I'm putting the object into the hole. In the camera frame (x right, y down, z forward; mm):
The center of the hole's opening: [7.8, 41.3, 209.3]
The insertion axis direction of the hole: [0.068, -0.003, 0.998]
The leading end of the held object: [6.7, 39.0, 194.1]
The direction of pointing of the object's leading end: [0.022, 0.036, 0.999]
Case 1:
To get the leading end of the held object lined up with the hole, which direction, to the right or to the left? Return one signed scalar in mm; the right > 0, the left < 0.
0.0

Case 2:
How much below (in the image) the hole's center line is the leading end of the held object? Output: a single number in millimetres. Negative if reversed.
-2.4

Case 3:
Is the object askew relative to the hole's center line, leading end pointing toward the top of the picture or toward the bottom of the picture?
Down

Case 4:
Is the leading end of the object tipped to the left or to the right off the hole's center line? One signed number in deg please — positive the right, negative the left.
-3
